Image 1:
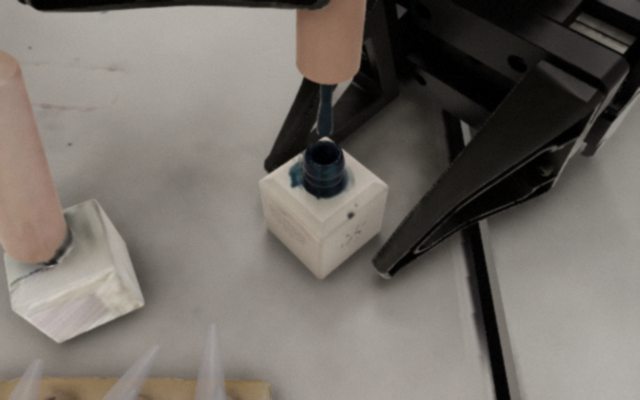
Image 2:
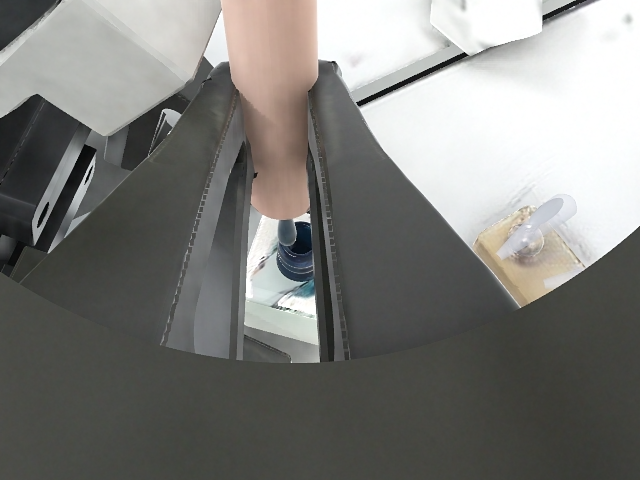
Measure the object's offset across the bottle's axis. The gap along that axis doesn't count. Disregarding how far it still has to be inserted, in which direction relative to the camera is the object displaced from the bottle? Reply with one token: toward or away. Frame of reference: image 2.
toward
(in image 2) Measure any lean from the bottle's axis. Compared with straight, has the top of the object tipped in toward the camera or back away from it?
It has tipped 2 degrees back away from the camera.
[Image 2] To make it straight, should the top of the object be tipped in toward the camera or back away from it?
It should be tipped 2 degrees in toward the camera.
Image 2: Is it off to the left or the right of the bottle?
left
